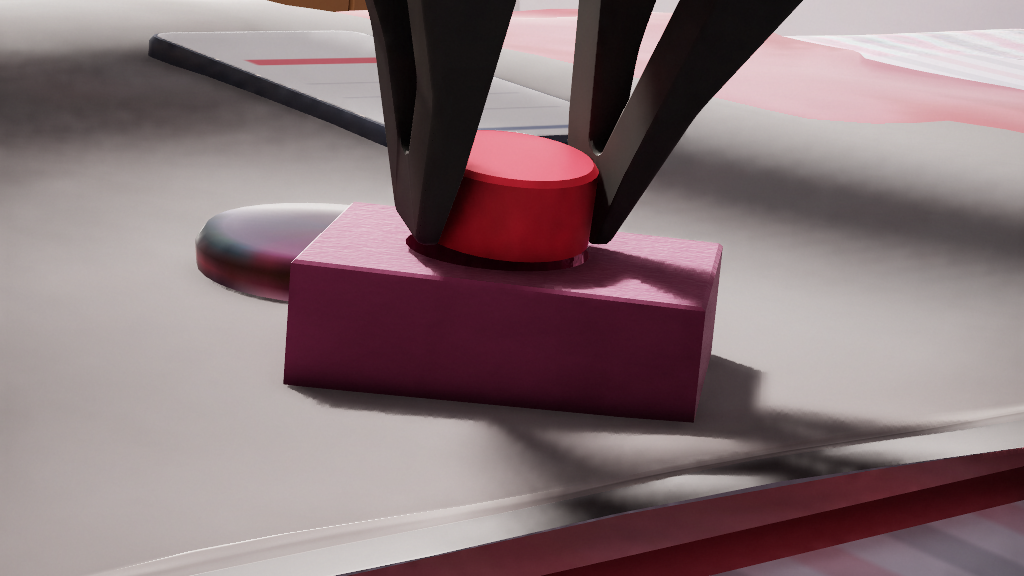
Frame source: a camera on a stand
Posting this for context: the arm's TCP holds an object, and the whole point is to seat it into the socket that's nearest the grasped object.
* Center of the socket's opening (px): (497, 247)
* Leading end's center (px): (502, 231)
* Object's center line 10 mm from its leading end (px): (509, 177)
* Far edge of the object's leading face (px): (504, 205)
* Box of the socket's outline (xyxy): [405, 226, 589, 271]
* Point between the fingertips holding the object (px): (502, 229)
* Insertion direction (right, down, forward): [-0.08, 0.96, 0.25]
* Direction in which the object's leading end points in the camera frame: [-0.13, 0.93, 0.34]
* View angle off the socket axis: 77 degrees
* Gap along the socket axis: 3.3 mm
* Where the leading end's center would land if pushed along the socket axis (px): (500, 250)
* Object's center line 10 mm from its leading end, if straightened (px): (507, 175)

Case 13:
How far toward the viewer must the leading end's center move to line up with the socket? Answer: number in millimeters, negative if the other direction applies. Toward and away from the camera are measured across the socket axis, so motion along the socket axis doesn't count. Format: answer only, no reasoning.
-1.7

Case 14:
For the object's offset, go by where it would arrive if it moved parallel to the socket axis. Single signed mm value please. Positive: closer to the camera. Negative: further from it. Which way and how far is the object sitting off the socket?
1.7

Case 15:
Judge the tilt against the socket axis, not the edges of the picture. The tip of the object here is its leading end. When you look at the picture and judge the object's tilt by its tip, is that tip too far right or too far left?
The tip is too far left.

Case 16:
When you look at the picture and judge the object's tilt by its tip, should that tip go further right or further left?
The tip should go further right.

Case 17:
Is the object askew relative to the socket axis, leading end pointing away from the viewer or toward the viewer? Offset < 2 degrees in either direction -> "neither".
Away

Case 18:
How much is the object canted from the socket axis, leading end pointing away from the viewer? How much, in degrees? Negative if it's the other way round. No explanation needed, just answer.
5

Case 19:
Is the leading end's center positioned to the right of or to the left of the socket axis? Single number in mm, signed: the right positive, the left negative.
0.6
